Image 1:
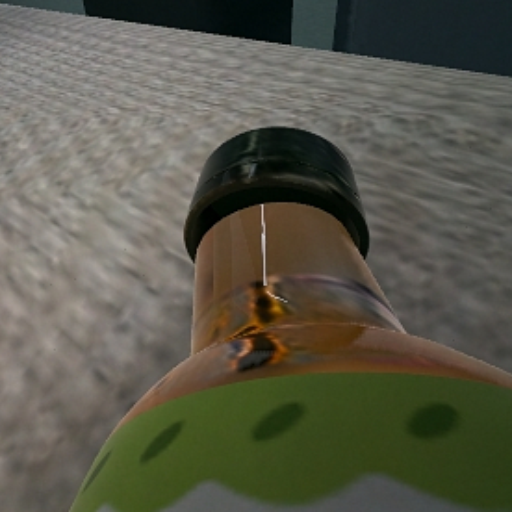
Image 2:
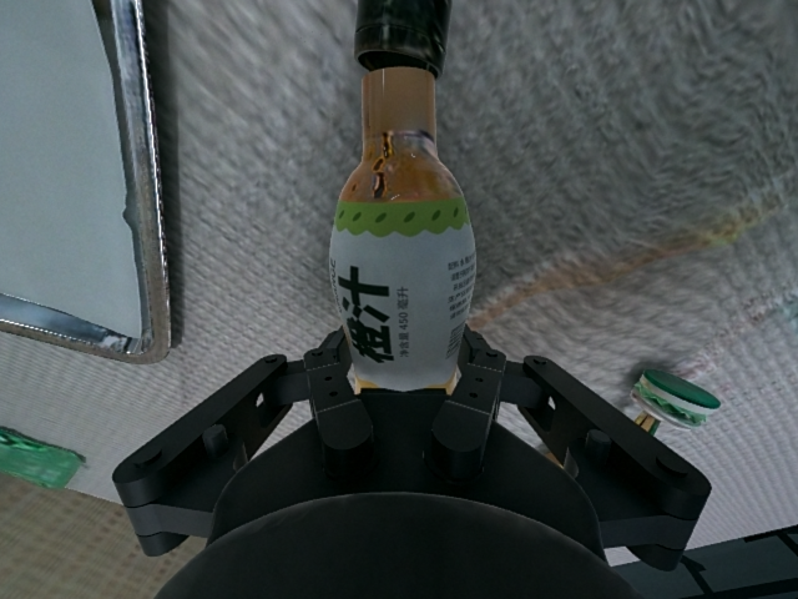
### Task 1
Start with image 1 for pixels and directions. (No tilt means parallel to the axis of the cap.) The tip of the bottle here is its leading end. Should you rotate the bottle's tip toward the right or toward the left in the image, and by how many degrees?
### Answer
Toward the right, 10°
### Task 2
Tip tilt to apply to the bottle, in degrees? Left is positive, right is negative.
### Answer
-10°
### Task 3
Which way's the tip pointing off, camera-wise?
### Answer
Away from the camera.
